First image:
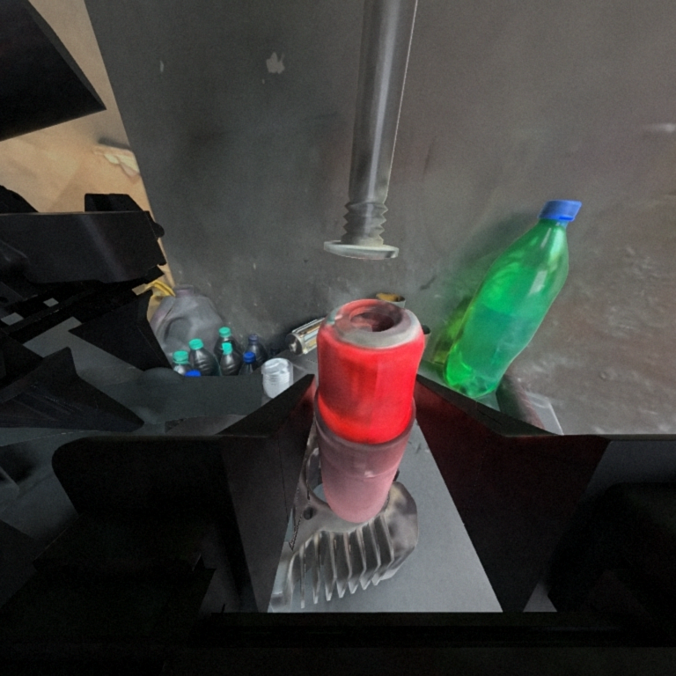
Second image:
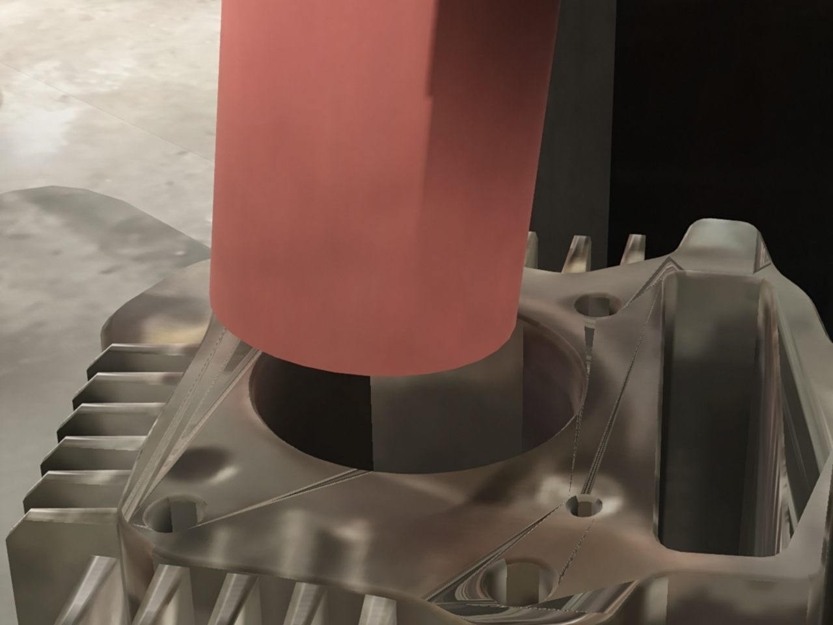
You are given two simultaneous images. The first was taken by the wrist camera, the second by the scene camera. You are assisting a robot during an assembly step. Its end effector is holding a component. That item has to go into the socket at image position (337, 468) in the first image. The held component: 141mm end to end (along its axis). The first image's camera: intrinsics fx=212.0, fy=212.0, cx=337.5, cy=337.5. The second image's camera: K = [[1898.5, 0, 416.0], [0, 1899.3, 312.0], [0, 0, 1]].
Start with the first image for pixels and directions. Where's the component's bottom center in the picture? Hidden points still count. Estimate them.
(354, 482)

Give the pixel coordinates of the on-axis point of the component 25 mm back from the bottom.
(356, 466)

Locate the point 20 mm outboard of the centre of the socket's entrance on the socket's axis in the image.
(339, 454)

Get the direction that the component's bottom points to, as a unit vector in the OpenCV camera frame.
[0.00, 0.81, 0.59]

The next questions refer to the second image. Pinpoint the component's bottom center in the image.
(363, 303)

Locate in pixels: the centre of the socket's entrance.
(417, 378)

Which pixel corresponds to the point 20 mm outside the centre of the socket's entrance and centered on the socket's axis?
(415, 256)

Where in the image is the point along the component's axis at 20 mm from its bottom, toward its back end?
(374, 179)

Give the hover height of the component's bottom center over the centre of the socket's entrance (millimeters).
4.5 mm

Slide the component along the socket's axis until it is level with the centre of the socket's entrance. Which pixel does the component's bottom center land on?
(364, 329)

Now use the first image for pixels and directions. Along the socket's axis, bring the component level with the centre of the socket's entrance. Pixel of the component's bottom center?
(354, 485)

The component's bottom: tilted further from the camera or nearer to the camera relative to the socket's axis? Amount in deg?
further, 6°

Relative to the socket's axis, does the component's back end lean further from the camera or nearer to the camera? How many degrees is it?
nearer, 6°

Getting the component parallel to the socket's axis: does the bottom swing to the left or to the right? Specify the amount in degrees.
left, 4°

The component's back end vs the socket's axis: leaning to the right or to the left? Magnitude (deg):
left, 4°

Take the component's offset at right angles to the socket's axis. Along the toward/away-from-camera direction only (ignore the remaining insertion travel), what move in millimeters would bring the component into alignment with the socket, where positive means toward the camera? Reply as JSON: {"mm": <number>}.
{"mm": -8.0}

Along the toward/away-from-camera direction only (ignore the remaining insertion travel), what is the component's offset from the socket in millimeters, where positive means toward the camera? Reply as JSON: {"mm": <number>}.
{"mm": 8.0}

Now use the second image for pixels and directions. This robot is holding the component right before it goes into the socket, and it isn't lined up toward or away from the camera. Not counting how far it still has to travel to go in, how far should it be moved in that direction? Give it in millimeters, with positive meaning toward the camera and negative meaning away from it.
+14.8 mm

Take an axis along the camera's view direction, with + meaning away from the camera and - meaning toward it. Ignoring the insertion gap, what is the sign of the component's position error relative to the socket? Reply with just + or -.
+
